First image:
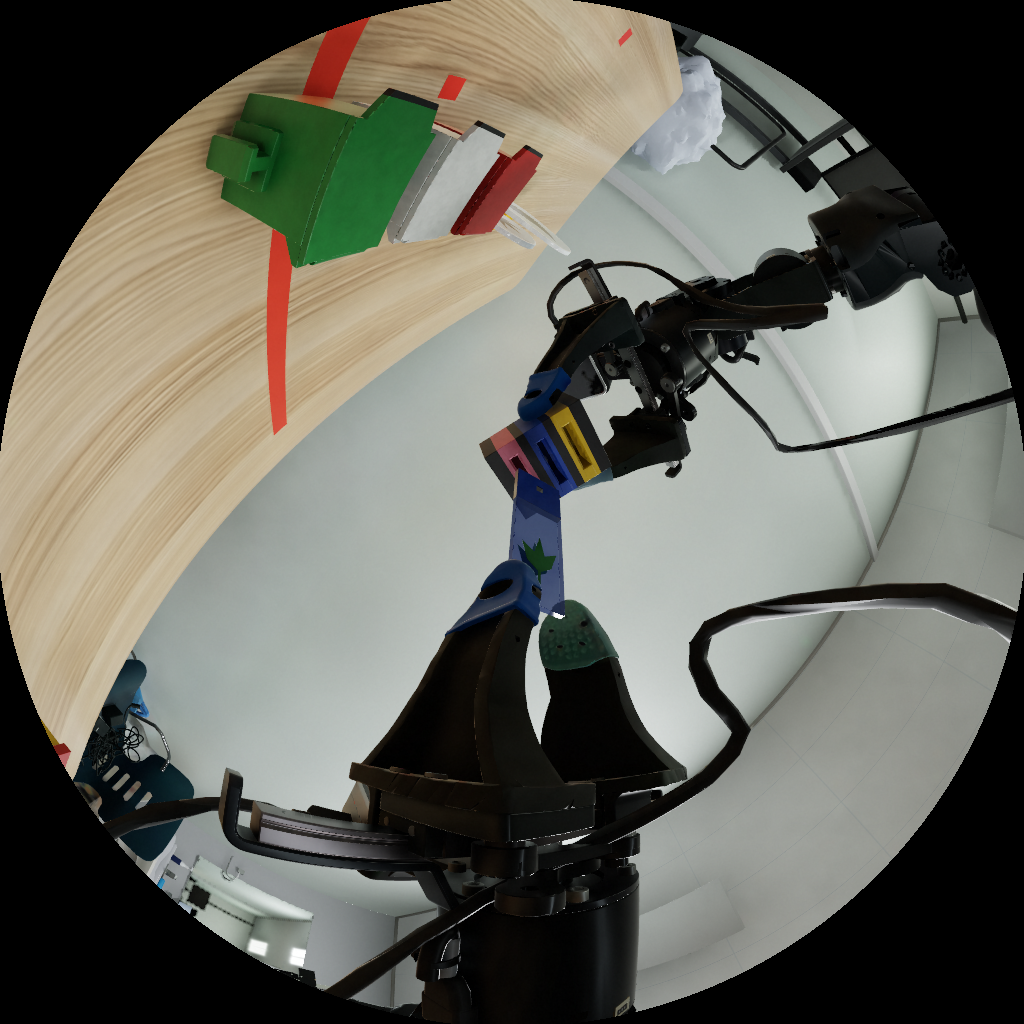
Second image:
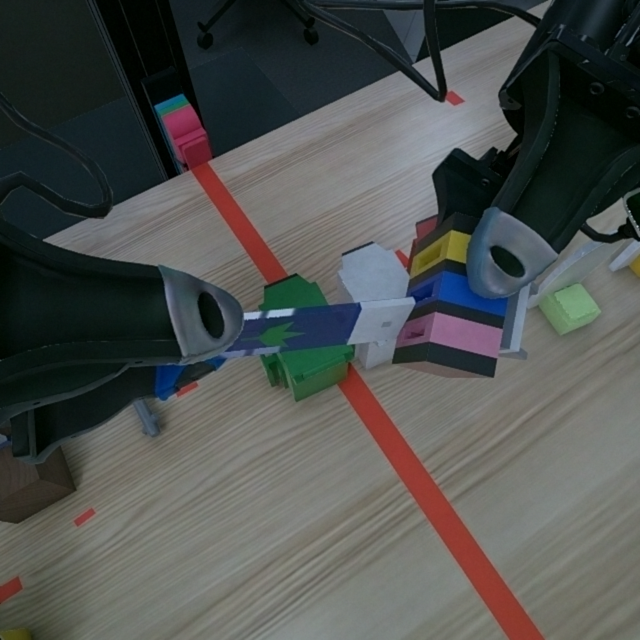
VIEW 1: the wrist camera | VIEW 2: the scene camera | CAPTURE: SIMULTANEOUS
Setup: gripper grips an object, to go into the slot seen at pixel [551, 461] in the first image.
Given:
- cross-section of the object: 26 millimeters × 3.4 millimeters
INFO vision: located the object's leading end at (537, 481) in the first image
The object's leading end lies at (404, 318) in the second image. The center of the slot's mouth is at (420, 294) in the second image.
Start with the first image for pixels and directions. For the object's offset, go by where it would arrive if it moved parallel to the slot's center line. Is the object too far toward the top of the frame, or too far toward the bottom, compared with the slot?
Too far toward the bottom
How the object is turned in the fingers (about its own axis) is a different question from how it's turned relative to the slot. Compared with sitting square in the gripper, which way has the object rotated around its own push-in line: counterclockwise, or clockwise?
It has rotated counterclockwise, by 14 degrees.
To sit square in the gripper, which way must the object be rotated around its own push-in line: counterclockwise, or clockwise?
It must be rotated clockwise, by 14 degrees.
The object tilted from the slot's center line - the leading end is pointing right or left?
Right
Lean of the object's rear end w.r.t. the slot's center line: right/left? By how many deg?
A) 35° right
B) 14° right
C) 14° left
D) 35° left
C
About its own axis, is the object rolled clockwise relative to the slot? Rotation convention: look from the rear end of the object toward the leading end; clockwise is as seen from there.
No
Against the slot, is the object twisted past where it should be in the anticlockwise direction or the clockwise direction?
anticlockwise
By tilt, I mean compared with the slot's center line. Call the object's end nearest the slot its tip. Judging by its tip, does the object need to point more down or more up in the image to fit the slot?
down
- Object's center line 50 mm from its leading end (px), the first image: (537, 555)
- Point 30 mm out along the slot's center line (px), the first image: (570, 483)
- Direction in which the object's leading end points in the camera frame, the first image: [0.06, -0.68, 0.73]
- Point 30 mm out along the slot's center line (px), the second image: (351, 276)
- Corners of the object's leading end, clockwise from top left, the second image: (413, 296), (416, 303), (396, 339), (393, 332)
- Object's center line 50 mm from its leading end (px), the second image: (282, 331)
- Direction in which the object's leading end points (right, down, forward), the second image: [0.96, -0.10, 0.27]
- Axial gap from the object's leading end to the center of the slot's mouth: 5 mm
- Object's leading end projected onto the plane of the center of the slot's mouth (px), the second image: (417, 322)
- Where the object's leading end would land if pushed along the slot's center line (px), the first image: (535, 477)
